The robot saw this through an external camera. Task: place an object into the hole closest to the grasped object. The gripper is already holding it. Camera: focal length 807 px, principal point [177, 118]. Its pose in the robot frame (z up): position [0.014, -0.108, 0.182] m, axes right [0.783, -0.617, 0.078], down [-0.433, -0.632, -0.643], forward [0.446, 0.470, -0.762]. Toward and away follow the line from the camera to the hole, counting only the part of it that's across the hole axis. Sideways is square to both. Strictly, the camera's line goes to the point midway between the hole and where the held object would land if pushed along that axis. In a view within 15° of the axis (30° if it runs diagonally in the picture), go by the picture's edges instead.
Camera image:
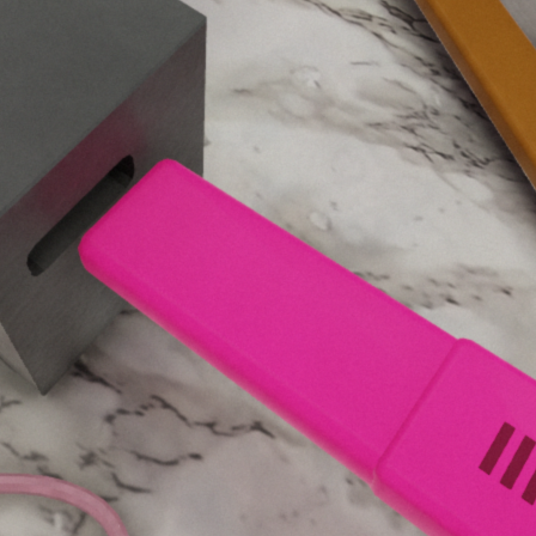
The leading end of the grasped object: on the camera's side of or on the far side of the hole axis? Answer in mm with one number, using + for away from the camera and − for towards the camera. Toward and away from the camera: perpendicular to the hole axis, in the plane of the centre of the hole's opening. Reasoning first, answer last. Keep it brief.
Leading end at [121, 207], hole at [83, 214]
Gap along the axis ≈ 3.6 mm
Pushed straight in, it lands at [107, 195]
Its miss has a component of 7.1 px away from the camera
Scale that way ≈ 2.12 px/mm
Offset = 7.1 / 2.12 = 3.3 mm
=> 3.3
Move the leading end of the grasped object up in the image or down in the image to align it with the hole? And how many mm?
Down, 5.3 mm
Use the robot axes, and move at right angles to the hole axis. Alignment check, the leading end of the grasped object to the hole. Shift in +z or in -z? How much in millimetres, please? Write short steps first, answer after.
Move down in the image ≈ 5.3 mm, along [-0.88, -0.19, -0.44]
Move away from the camera ≈ -3.3 mm, along [0.43, 0.09, -0.90]
z: 5.3 × -0.44 + -3.3 × -0.9 = 0.6 mm
=> +z, 0.6 mm
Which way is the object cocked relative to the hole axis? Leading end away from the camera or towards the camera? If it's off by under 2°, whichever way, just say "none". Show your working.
If it were straight, the object would be seen about 69° from end-on
It's seen about 63° from end-on
Its tail end leans 69 - 63 = 6° towards the camera, so its leading end points away from the camera
=> Away
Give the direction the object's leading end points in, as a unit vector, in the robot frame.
[-0.20, 0.97, -0.11]
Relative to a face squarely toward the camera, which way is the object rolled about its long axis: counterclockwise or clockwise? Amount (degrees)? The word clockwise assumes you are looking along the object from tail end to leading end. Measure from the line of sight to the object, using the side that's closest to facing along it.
Clockwise, 23°
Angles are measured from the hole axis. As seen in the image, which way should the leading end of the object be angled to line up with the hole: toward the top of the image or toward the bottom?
top
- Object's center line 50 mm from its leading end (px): [361, 372]
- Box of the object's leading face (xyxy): [71, 151, 166, 265]
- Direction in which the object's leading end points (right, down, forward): [-0.77, -0.46, 0.45]
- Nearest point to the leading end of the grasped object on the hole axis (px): [98, 226]
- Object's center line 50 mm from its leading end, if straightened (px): [355, 385]
